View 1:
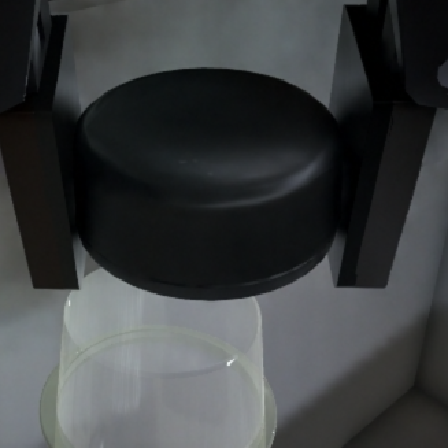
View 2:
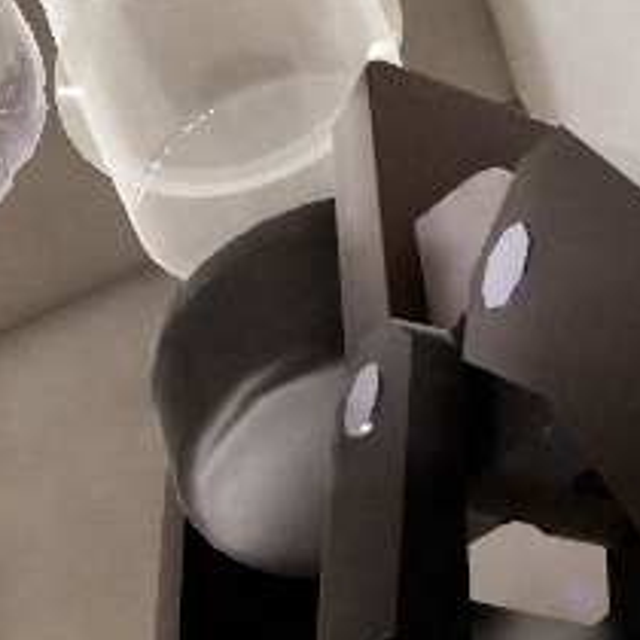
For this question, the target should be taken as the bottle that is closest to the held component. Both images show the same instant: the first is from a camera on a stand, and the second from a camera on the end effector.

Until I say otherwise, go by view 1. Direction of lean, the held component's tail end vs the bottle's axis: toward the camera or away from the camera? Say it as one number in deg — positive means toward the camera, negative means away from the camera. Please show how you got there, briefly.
If it were straight, the held component would be seen about 60° from end-on
It's seen about 53° from end-on
Its tail end leans 60 - 53 = 7° toward the camera, so its leading end points away from the camera
=> 7
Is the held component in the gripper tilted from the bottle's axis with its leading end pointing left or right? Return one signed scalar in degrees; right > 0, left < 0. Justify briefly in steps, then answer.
Leading end at (203, 211)
10 mm back along its center line: (203, 157)
If it were straight, that would be at (206, 153)
The difference has a component of 2.7 px left
At about 6.83 px/mm, that's 2.7 / 6.83 = 0.4 mm
Its tail end leans asin(0.4 / 10) = 2° that way, so its leading end points right
=> 2
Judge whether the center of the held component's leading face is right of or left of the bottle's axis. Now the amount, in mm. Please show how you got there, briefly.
Leading end at (203, 211), bottle at (162, 306)
Gap along the axis ≈ 14.1 mm
Pushed straight on, it lands at (200, 287)
Its miss has a component of 37.3 px right
Scale that way ≈ 6.3 px/mm
Offset = 37.3 / 6.3 = 5.9 mm
=> right, 5.9 mm
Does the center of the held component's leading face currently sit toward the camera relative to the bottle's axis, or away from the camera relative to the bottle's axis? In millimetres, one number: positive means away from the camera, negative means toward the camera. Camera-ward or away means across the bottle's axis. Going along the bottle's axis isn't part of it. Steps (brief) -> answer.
View 1: leading end at (203, 211), bottle at (162, 306)
View 2: leading end at (350, 340), bottle at (285, 191)
Let g be the gap along the axis, d the offset away from view 1's camera, and s the offset to the right in view 1
s ≈ 5.9 mm
In view 1 it looks 14.5 mm out along the axis: 0.79 g + 0.61 d - 0.02 s = 14.5
In view 2 it looks 0.4 mm across the axis (right is positive): 0.76 d - 0.65 s = 0.4
Solving: g = 14.2 mm, d = 5.6 mm
=> 5.6
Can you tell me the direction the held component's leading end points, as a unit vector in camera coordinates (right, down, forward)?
[0.07, 0.84, 0.54]
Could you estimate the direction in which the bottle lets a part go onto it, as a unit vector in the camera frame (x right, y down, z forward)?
[0.01, 0.90, 0.43]
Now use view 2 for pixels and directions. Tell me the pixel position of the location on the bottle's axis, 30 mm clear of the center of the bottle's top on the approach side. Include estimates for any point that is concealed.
(382, 431)
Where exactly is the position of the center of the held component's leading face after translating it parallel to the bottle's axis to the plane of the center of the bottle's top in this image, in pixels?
(308, 237)
